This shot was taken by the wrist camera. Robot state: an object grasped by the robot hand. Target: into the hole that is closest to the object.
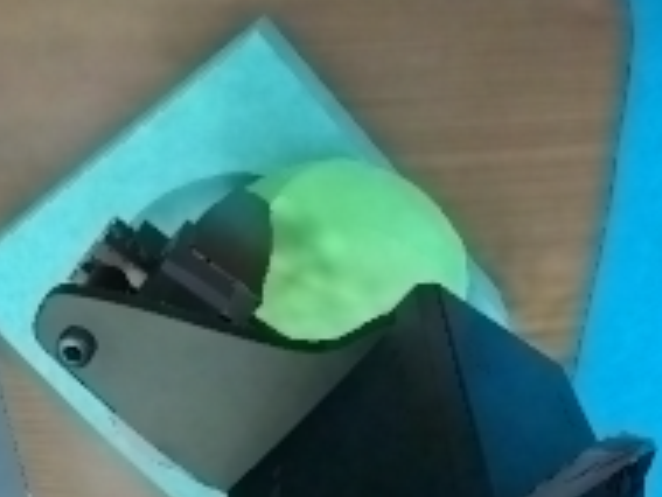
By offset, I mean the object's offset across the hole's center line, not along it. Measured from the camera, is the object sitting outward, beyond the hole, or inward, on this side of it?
Inward
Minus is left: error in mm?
20.3 mm
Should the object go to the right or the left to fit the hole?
It should go to the left.
